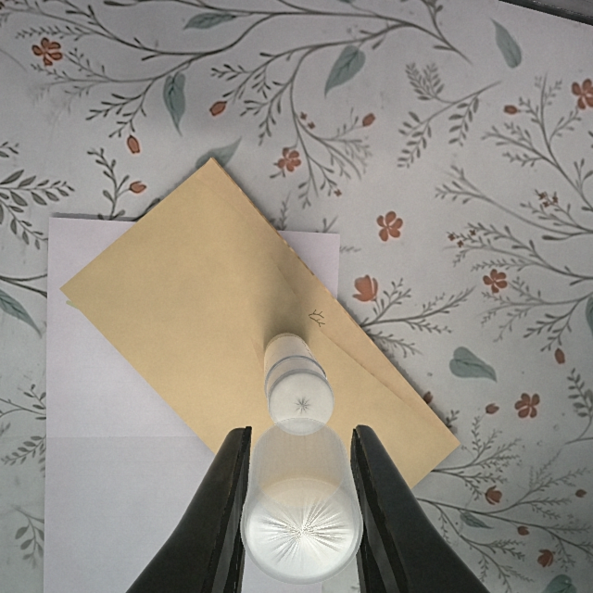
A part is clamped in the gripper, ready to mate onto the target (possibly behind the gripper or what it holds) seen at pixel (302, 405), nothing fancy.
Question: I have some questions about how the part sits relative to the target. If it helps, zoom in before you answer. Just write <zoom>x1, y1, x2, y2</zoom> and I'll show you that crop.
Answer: <zoom>210, 350, 430, 570</zoom>
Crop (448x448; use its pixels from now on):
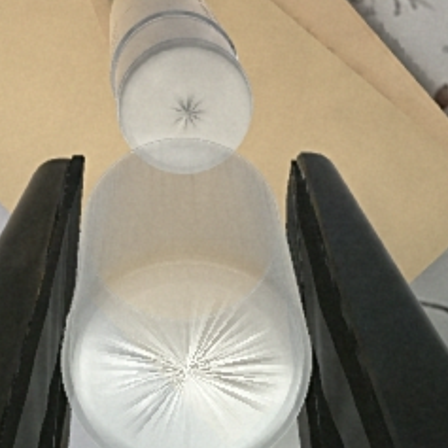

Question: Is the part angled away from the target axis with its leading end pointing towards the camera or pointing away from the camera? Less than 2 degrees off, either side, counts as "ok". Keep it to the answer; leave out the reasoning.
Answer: towards

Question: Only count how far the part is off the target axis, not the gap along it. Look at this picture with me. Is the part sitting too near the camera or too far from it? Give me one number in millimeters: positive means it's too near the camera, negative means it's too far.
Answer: -5 mm

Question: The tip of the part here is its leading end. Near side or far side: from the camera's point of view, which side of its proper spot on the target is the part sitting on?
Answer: Far side

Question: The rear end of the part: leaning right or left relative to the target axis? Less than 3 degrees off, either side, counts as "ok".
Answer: left

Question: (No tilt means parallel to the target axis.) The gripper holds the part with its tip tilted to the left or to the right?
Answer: The tip is tilted to the right.

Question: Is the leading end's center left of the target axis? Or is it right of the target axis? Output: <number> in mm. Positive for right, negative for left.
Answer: -5
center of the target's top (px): (187, 112)
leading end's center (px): (182, 231)
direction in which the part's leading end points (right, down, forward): [-0.01, -0.14, 0.99]
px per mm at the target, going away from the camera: 5.9

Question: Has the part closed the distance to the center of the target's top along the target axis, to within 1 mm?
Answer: no
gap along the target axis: 30 mm
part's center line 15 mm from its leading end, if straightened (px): (194, 293)
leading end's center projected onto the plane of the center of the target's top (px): (165, 149)
